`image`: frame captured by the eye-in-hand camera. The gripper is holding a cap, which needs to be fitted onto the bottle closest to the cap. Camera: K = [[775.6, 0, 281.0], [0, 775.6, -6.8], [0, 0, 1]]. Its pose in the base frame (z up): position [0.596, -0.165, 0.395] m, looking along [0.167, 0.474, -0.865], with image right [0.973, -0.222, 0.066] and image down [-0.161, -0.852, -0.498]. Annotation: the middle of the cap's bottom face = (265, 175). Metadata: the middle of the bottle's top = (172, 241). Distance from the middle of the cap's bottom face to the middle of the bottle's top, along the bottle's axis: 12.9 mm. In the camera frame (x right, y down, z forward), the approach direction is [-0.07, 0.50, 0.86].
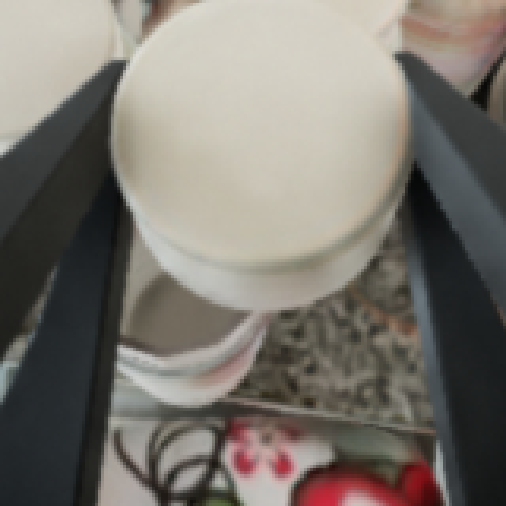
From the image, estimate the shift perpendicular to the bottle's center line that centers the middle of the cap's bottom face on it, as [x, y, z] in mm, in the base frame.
[-15.4, -3.8, 0.0]
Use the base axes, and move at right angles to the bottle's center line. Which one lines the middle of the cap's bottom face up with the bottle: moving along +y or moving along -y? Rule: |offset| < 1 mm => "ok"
-y
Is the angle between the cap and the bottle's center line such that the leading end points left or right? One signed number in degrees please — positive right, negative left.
4
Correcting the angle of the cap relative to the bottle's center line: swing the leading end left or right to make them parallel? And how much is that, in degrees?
Left, 4 degrees
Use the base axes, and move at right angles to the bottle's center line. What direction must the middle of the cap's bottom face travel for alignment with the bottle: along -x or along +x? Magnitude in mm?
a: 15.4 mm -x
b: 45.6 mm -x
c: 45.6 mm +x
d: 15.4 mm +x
a
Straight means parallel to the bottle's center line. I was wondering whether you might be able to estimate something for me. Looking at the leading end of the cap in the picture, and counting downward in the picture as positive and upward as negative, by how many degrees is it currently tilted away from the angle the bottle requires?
+4°
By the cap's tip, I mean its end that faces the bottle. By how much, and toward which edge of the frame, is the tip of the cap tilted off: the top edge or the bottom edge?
4° toward the bottom edge
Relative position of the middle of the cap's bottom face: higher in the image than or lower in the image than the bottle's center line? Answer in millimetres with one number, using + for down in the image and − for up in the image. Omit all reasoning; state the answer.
-7.1
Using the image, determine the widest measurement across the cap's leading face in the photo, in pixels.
262 px
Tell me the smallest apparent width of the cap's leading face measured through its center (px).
252 px
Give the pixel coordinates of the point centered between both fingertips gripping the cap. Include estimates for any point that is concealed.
(263, 87)
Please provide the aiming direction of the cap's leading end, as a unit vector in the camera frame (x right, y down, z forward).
[0.00, 0.56, 0.83]
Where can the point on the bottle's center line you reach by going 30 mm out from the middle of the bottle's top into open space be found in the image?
(159, 188)
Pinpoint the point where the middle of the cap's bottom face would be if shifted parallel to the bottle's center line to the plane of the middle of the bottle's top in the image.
(261, 198)
